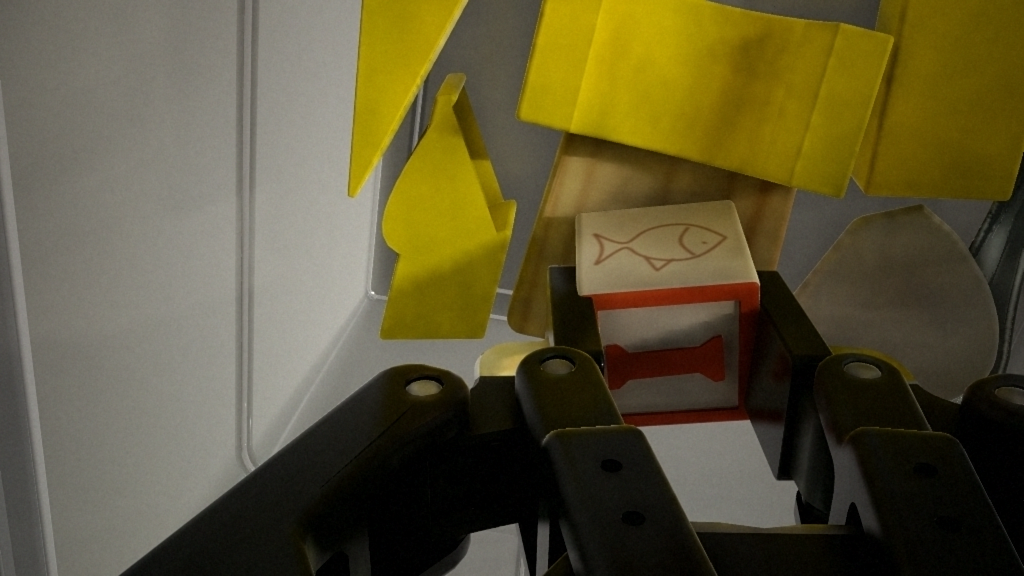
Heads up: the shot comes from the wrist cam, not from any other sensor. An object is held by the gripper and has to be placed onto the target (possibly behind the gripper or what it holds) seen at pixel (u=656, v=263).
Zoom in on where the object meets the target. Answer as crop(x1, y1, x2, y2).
crop(350, 0, 900, 550)
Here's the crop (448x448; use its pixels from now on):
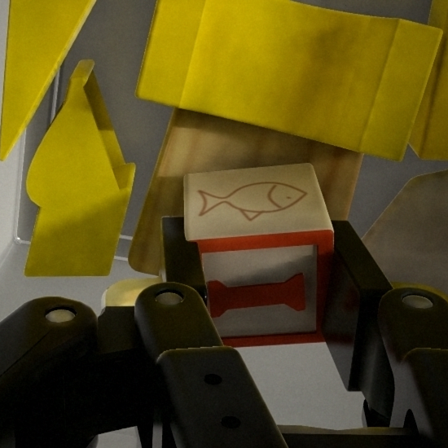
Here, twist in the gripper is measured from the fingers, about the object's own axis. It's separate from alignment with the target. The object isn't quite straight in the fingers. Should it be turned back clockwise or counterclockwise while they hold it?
It should be turned back clockwise, 8 degrees.
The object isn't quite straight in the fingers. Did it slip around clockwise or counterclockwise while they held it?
It slipped around counterclockwise, 8 degrees.
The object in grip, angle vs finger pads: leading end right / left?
Right
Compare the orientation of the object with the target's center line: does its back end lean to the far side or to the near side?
Far side
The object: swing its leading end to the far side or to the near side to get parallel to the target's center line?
Far side
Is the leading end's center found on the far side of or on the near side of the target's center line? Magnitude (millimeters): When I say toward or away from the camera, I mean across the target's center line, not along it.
5.2 mm to the near side
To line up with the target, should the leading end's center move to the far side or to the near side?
Far side
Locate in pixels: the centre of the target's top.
(249, 214)
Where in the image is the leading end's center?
(249, 220)
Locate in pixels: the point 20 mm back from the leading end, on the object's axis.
(256, 266)
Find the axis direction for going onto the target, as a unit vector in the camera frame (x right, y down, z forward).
[0.07, -0.45, 0.89]
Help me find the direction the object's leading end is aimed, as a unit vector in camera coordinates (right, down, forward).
[0.06, -0.53, 0.84]
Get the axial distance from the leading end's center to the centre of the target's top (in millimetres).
13.8
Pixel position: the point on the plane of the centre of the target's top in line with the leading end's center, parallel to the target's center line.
(245, 197)
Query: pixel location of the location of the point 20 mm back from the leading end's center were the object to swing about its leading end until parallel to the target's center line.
(255, 259)
